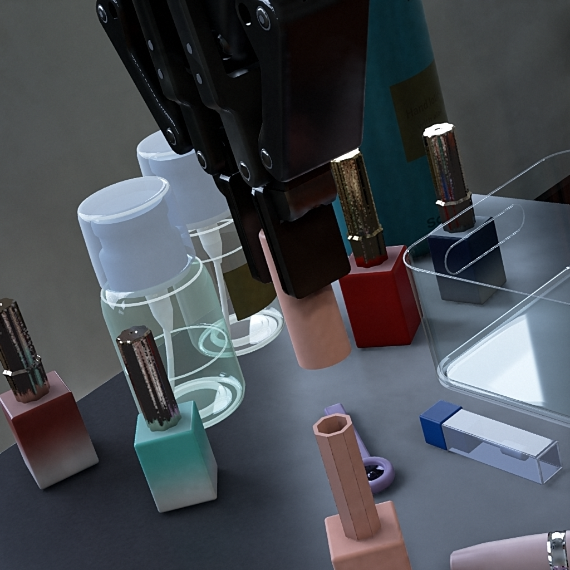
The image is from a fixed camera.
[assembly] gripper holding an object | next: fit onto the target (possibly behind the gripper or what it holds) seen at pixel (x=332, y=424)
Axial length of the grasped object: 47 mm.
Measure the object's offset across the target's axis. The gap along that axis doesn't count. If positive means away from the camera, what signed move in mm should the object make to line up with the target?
-1.5 mm
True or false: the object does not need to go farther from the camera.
True
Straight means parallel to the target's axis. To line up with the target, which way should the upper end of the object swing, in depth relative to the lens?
Toward the lens
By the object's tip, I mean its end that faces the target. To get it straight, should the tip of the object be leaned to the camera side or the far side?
Lean it 3.3° to the far side.
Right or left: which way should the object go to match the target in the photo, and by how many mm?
Left, 4.1 mm
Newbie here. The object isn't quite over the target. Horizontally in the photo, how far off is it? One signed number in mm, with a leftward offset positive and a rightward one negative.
-4.1 mm
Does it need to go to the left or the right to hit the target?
left
